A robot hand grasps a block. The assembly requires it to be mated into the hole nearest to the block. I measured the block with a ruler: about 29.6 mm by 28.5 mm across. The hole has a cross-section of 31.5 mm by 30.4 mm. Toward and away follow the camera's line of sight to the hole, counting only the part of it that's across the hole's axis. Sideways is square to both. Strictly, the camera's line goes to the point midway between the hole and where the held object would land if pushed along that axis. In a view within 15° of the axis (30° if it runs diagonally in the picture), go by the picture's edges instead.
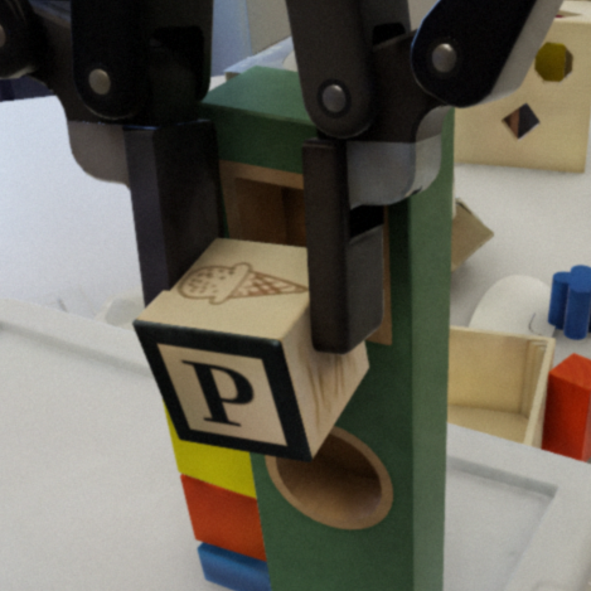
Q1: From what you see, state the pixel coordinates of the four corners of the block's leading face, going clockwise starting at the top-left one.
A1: (215, 235), (349, 250), (370, 367), (249, 350)
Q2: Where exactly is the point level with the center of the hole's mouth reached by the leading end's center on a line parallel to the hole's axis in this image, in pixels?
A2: (323, 275)
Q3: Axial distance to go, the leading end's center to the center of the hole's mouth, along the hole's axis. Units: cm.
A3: 1.32 cm
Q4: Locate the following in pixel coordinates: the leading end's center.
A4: (295, 303)
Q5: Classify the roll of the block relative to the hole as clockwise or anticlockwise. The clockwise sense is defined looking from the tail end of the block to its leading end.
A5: Anticlockwise
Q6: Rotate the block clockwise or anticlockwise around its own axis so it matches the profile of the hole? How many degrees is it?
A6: 4.8° clockwise
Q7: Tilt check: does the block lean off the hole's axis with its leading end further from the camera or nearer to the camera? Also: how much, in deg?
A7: 3.0° nearer
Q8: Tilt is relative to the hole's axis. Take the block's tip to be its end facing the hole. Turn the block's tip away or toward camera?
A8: away
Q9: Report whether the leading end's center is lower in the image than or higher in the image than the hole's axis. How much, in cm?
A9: 0.50 cm lower
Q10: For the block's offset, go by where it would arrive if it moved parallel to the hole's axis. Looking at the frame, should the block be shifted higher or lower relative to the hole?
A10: Higher
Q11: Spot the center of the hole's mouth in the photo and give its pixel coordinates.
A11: (308, 256)
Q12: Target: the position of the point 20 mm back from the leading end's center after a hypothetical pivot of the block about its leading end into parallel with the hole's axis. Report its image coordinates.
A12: (247, 353)
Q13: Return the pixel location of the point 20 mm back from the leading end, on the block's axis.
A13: (250, 360)
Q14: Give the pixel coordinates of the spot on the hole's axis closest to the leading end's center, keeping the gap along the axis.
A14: (279, 284)
